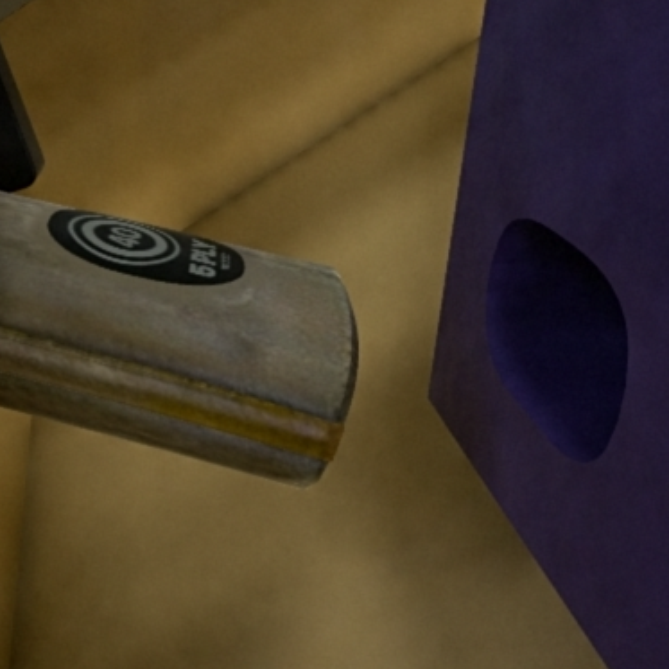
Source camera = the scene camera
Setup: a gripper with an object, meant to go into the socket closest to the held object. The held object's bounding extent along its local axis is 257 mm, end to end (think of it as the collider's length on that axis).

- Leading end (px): [327, 372]
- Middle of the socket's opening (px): [546, 332]
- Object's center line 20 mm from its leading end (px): [188, 336]
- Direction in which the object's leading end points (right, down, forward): [0.96, 0.27, 0.09]
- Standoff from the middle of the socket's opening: 32.3 mm
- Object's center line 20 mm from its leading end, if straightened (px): [184, 379]
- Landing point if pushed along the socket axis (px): [541, 362]
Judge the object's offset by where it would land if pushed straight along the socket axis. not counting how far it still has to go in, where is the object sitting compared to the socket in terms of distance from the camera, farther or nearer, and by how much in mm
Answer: farther, 2.3 mm
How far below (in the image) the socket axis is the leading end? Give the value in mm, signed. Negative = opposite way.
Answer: +4.2
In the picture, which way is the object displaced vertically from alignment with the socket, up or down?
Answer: Down
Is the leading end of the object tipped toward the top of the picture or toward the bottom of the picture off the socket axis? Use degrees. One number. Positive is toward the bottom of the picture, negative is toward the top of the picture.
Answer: +17
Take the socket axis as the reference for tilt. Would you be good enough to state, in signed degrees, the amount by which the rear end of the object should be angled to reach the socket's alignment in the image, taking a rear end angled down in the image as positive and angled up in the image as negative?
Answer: +17°
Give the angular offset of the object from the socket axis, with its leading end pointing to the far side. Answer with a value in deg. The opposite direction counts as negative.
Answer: -2
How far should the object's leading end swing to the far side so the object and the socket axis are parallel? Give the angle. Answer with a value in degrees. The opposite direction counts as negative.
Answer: +2
